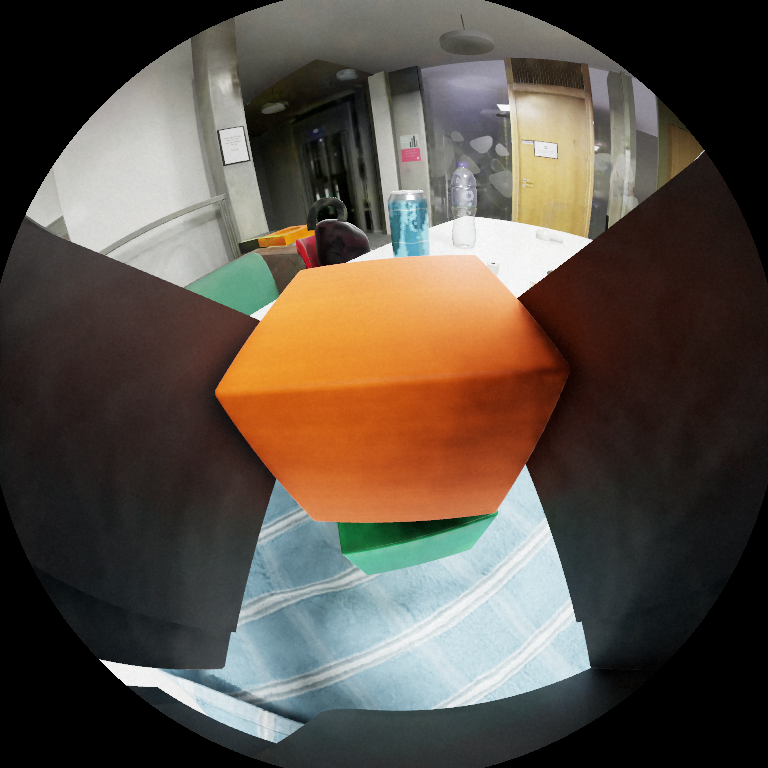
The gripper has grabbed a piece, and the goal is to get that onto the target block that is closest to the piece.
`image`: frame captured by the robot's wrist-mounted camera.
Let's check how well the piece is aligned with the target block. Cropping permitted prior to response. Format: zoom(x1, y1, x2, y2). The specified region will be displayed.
zoom(110, 200, 570, 660)
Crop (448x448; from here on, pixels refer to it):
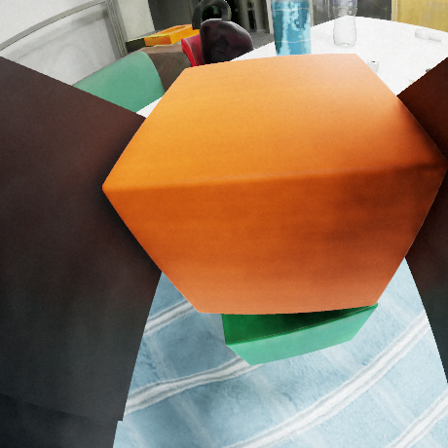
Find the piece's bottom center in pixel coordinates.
(284, 239)
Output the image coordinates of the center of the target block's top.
(286, 262)
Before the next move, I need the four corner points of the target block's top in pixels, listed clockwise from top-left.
(211, 223), (329, 197), (380, 305), (224, 345)
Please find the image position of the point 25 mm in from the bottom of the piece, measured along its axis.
(278, 183)
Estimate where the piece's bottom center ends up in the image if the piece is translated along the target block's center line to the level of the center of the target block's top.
(285, 257)
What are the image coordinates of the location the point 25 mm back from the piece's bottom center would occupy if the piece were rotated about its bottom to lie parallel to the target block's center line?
(278, 183)
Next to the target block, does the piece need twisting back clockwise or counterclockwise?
counterclockwise
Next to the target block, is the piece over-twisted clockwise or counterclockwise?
clockwise
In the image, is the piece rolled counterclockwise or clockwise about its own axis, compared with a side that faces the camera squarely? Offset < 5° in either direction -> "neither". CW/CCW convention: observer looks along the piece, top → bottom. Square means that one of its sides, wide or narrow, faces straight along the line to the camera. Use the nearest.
neither
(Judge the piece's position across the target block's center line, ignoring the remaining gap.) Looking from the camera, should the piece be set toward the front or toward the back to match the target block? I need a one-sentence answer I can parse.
It should be set toward the front.
